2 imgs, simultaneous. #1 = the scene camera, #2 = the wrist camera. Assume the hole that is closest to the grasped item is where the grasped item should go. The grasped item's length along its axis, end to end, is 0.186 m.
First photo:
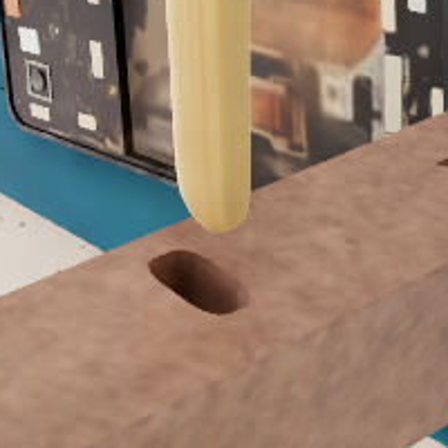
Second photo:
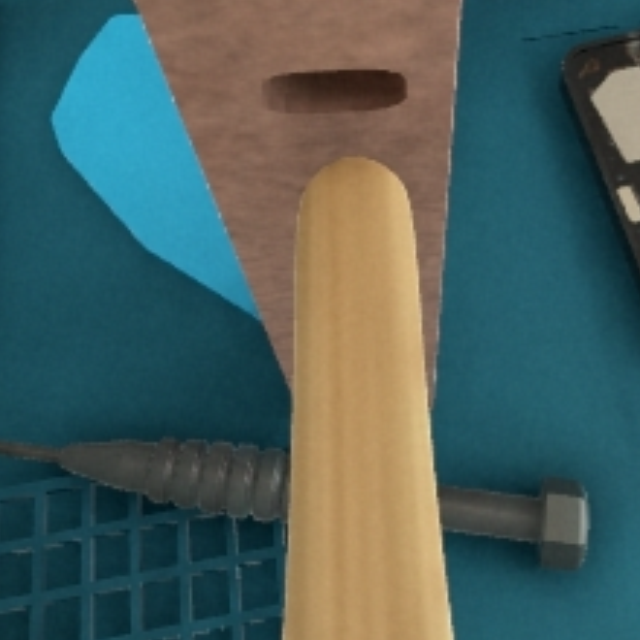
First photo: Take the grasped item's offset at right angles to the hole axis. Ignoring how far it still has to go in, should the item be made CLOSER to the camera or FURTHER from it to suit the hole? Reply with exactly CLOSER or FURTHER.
CLOSER
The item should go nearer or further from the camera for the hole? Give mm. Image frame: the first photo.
Nearer, 3.2 mm.
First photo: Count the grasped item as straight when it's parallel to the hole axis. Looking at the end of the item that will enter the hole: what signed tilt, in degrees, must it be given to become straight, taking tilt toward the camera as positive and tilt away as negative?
5.3°
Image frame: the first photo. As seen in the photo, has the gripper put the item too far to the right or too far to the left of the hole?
It has put it too far to the right.
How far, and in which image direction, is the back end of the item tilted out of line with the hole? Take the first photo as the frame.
5.9° to the left
